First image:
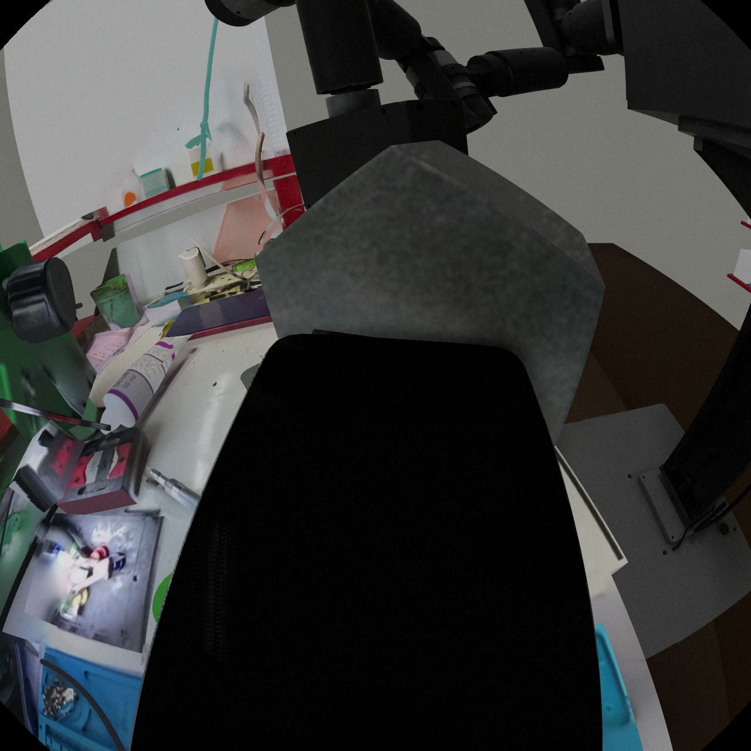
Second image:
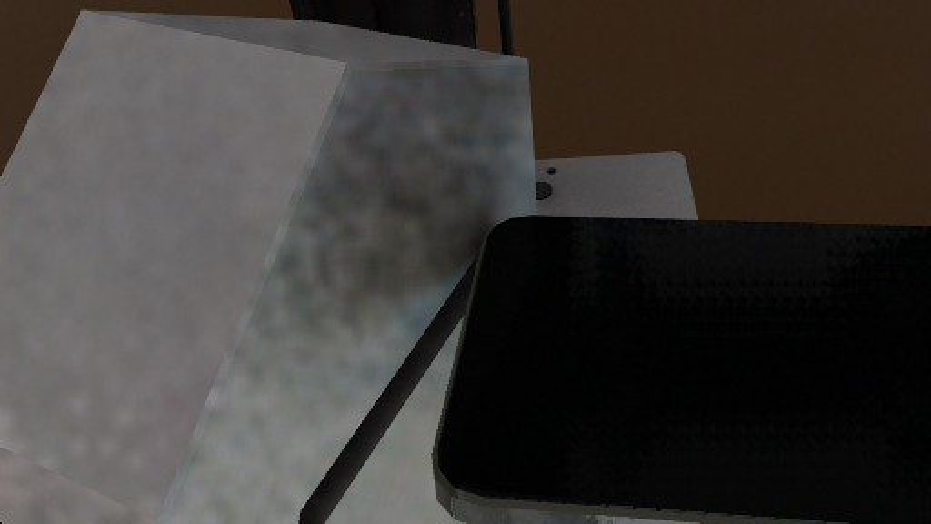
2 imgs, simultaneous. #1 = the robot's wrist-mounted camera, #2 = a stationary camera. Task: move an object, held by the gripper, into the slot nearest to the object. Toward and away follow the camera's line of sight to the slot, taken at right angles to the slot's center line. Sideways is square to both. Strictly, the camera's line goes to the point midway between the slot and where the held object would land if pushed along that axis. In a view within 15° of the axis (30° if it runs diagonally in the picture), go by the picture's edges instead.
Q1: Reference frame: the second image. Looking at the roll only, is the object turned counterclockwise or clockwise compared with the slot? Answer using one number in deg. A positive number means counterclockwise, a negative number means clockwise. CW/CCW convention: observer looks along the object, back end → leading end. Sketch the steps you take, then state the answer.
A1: Across its leading end, its midline runs from [459, 326] to [462, 358]
Matched to the slot, that would run from [459, 328] to [463, 356]
So it's rolled about 8° clockwise
Answer: -8

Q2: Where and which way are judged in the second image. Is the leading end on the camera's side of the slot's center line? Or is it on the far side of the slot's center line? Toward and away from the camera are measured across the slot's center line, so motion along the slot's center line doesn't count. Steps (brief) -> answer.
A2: The second image: leading end at [461, 342], slot at [415, 366]
The first image: leading end at [397, 346], slot at [408, 353]
Let g be the gap along the axis, d the offset away from the second image's camera, and s the offset downward in the second image
s ≈ -6.8 mm
In the second image it looks 6.4 mm out along the axis: 0.91 g + 0.41 d + 0.01 s = 6.4
In the first image it looks -3.8 mm across the axis (right is positive): 0.88 d - 0.48 s = -3.8
Solving: g = 10.7 mm, d = -8.0 mm
Answer: camera's side

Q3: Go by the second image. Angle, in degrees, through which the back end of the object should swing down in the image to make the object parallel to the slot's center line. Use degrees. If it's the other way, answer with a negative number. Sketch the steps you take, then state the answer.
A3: Leading end at [461, 342]
50 mm back along its center line: [749, 357]
If it were straight, that would be at [740, 432]
The difference has a component of 78.5 px up in the image
At about 6.08 px/mm, that's 78.5 / 6.08 = 12.9 mm
Its back end leans asin(12.9 / 50) = 15° that way, so its leading end points down in the image
Answer: 15

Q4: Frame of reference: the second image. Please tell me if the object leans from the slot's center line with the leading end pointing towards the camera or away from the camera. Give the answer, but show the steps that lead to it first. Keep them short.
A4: If it were straight, the object would be seen about 68° from end-on
It's seen about 81° from end-on
Its back end leans 81 - 68 = 13° away from the camera, so its leading end points towards the camera
Answer: towards

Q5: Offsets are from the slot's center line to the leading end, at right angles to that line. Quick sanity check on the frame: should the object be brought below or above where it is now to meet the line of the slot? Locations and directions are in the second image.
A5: Below

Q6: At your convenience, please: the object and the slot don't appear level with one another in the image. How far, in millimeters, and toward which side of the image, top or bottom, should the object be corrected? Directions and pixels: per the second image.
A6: Toward the bottom, 6.8 mm

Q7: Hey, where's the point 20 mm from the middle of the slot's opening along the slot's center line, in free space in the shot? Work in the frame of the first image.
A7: [386, 392]

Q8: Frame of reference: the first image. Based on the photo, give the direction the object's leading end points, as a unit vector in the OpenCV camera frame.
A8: [0.08, -0.65, 0.75]

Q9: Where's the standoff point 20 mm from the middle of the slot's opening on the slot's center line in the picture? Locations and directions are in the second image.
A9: [510, 398]

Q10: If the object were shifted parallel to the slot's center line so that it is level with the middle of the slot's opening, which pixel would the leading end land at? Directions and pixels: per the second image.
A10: [410, 326]

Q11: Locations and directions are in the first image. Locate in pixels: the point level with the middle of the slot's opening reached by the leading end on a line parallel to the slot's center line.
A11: [409, 328]

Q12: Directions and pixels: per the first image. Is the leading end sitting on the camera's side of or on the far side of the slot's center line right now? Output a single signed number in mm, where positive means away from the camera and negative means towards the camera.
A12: -9.7
